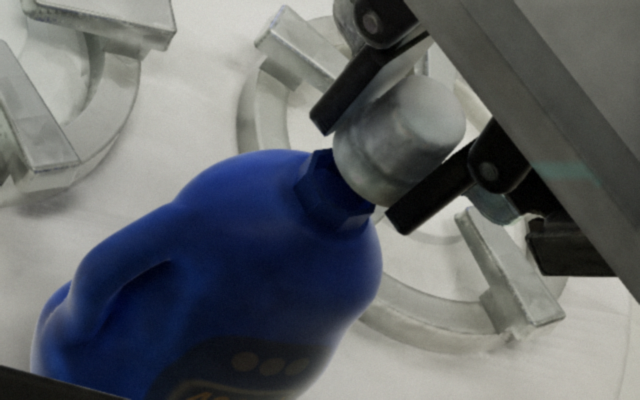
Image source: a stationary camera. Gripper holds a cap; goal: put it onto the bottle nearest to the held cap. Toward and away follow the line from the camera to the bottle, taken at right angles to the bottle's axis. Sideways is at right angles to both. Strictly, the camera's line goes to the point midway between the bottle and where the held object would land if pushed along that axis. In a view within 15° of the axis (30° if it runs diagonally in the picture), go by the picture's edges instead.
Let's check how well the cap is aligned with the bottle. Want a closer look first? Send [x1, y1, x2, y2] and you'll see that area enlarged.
[240, 30, 460, 250]
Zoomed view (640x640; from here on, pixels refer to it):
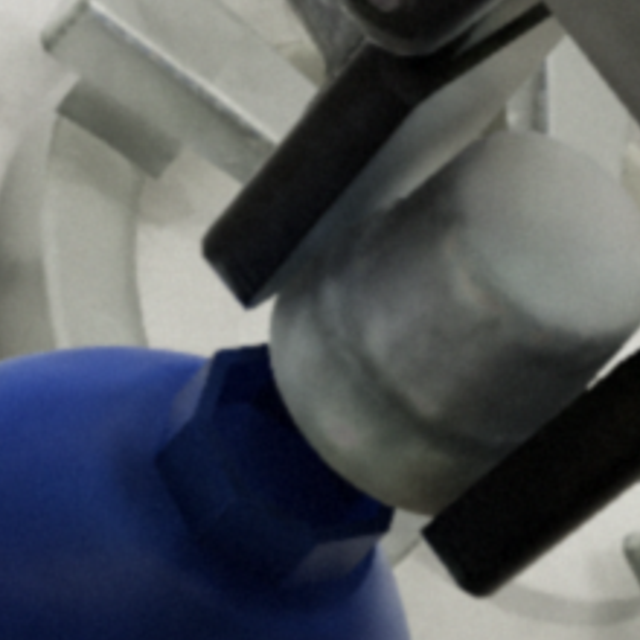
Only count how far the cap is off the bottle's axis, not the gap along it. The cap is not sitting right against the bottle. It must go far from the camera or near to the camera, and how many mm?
Near to the camera, by 6.7 mm.
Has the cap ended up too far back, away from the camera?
Yes
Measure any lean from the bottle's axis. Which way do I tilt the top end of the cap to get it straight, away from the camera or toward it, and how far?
Away from the camera, 6 degrees
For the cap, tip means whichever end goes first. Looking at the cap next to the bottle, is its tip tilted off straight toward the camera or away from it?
Its tip is tilted off away from the camera.
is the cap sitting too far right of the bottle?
yes
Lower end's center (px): (400, 383)
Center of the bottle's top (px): (303, 440)
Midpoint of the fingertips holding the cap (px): (415, 367)
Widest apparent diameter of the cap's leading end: 313 px
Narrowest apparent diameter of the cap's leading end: 223 px
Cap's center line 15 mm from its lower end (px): (498, 288)
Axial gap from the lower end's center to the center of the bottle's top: 5.5 mm
